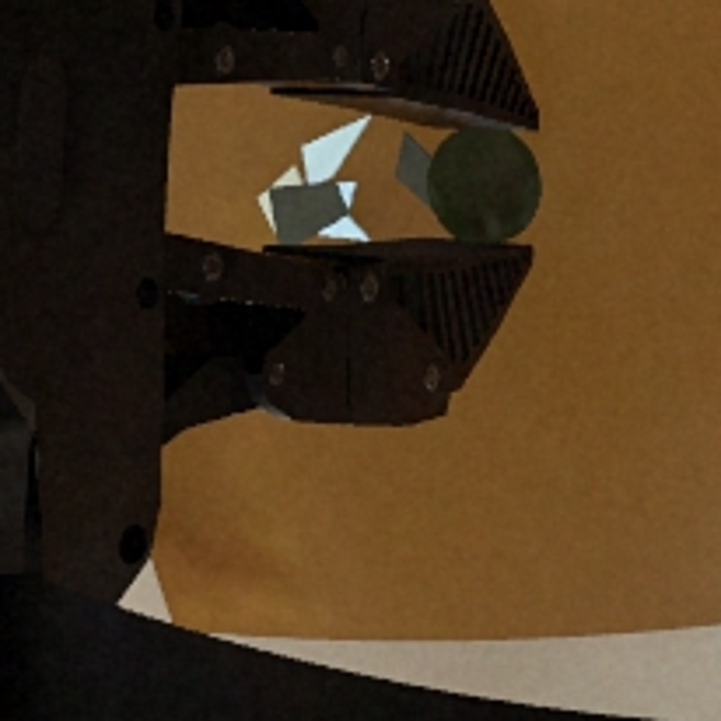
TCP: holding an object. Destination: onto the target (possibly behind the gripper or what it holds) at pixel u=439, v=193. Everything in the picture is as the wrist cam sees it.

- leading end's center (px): [490, 183]
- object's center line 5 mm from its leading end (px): [479, 186]
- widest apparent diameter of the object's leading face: 117 px
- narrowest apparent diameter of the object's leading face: 100 px
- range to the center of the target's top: 22.9 cm
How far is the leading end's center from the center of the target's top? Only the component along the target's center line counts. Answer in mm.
Unclear at this size: about 3 to 27 mm. A closer look would settle it.
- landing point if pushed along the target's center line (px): [498, 182]
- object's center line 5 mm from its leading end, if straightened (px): [485, 184]
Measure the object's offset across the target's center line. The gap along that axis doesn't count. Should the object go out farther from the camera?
Yes
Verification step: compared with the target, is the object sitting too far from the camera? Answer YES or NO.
NO
